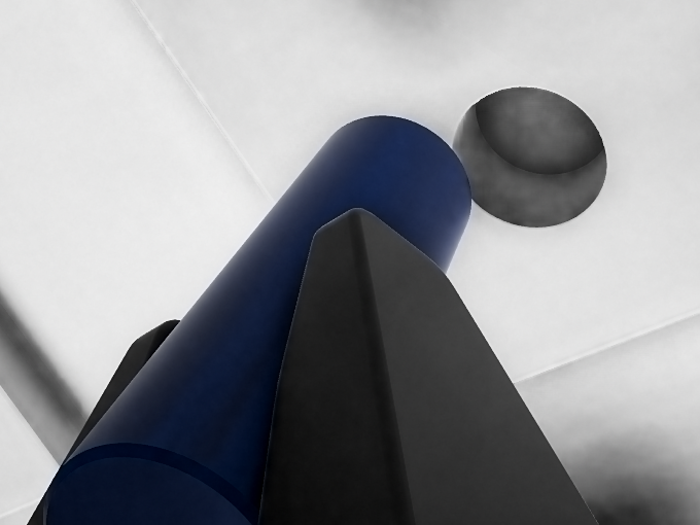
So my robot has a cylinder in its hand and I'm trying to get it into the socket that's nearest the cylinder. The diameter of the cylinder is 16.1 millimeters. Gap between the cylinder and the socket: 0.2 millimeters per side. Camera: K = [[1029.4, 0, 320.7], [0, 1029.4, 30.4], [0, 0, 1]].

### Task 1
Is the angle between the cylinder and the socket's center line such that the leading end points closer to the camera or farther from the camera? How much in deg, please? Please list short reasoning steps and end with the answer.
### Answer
If it were straight, the cylinder would be seen about 31° from end-on
It's seen about 30° from end-on
Its back end leans 31 - 30 = 1° closer to the camera, so its leading end points farther from the camera
=> farther, 1°
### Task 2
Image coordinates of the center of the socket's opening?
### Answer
(527, 158)
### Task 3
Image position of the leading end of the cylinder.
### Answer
(392, 189)
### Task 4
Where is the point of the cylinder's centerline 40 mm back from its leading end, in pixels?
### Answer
(229, 458)
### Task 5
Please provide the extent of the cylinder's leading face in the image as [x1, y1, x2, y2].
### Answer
[315, 114, 472, 261]
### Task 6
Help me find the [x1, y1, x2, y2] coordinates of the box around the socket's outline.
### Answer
[453, 87, 605, 227]
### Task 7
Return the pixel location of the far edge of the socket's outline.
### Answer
(498, 218)
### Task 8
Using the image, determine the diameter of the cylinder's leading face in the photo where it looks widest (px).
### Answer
163 px
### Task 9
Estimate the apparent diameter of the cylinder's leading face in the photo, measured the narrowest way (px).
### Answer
139 px
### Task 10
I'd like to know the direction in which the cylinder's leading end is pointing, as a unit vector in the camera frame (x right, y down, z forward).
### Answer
[0.33, -0.30, 0.90]
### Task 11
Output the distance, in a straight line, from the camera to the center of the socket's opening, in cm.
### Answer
11.7 cm
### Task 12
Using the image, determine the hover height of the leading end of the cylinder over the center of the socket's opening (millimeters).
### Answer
15.9 mm
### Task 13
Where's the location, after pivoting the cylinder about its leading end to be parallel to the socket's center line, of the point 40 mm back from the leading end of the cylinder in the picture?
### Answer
(232, 463)
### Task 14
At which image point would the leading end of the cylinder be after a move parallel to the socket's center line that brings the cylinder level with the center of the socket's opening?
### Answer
(428, 126)
